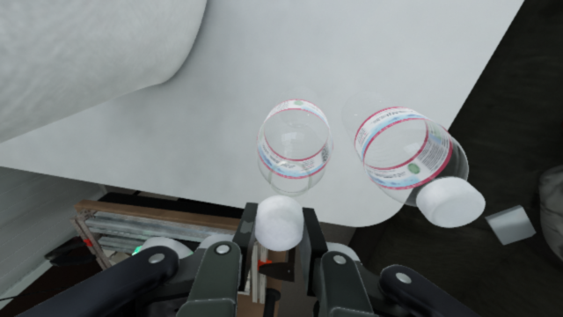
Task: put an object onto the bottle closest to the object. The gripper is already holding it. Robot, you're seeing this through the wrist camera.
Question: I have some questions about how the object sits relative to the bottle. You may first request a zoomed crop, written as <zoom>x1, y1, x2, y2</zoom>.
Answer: <zoom>240, 160, 340, 260</zoom>
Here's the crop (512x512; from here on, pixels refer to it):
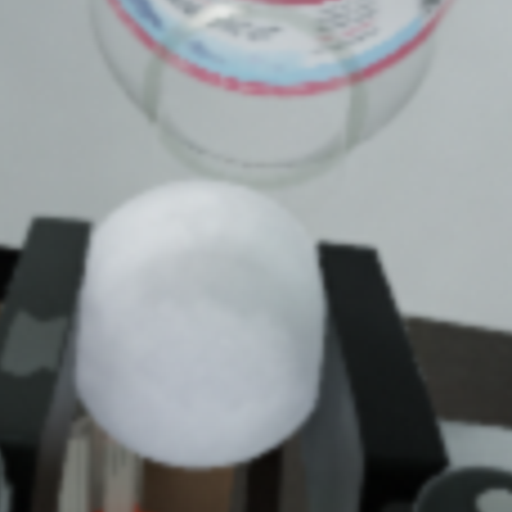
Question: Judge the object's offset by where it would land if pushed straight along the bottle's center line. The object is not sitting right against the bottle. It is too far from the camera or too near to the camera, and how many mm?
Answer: Too far from the camera, by 14 mm.
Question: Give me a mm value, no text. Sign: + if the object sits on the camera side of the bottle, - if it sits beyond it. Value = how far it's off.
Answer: -14
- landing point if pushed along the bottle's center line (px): (209, 243)
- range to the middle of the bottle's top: 11.2 cm
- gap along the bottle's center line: 9 mm
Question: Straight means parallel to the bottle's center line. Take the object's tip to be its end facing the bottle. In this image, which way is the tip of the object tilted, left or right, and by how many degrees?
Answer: Left, 5 degrees
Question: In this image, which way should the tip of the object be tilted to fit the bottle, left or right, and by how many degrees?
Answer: Right, 5 degrees
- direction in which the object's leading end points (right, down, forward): [-0.01, -0.19, 0.98]
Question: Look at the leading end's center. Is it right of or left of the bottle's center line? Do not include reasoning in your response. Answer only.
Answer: left
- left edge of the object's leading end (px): (76, 282)
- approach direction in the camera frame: [0.11, -0.49, 0.87]
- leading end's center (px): (200, 297)
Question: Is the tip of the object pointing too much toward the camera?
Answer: No
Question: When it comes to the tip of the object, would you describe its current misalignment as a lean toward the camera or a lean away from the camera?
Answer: Away
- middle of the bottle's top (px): (247, 156)
